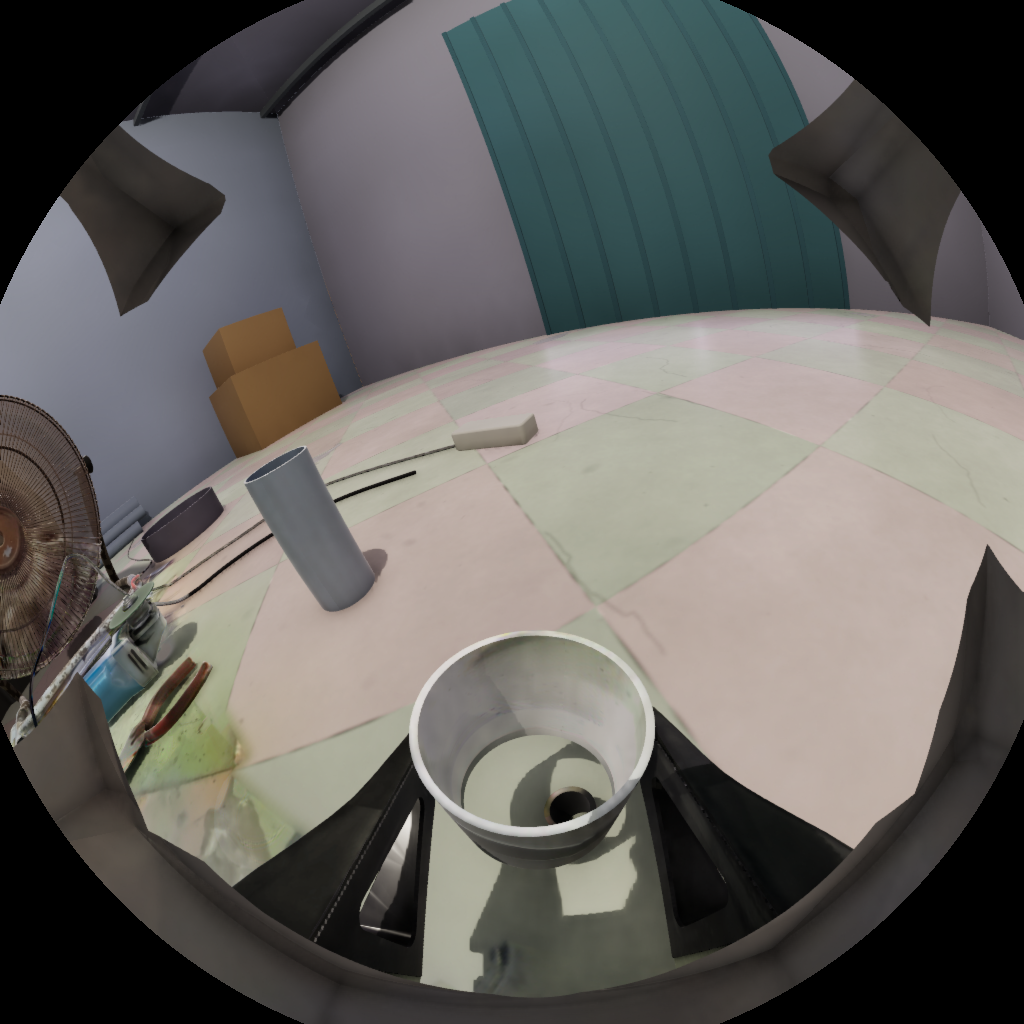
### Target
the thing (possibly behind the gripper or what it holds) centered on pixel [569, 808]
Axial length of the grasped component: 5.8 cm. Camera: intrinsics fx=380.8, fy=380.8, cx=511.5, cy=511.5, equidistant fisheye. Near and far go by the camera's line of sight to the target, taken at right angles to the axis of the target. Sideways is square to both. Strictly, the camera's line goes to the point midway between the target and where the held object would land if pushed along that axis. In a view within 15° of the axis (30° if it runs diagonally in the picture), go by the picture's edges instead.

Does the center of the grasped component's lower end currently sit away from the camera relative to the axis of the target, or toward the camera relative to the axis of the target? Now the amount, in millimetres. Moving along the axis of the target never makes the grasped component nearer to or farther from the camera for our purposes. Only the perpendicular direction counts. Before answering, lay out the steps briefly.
Bottom at x=537, y=796, target at x=569, y=808
Gap along the axis ≈ 7.4 mm
Pushed straight on, it lands at x=542, y=801
Its miss has a component of 21.4 px away from the camera
Scale that way ≈ 2.55 px/mm
Offset = 21.4 / 2.55 = 8.4 mm
Answer: Away, 8.4 mm
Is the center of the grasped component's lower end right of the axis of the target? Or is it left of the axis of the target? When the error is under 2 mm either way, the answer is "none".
Left
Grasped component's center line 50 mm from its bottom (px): x=532, y=734
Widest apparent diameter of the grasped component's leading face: 160 px
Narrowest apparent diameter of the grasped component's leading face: 138 px
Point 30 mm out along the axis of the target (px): x=552, y=785
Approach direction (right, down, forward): [0.28, 0.83, 0.48]
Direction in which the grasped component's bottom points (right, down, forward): [0.08, 0.87, 0.49]
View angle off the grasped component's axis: 18 degrees
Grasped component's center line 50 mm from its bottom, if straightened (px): x=490, y=739
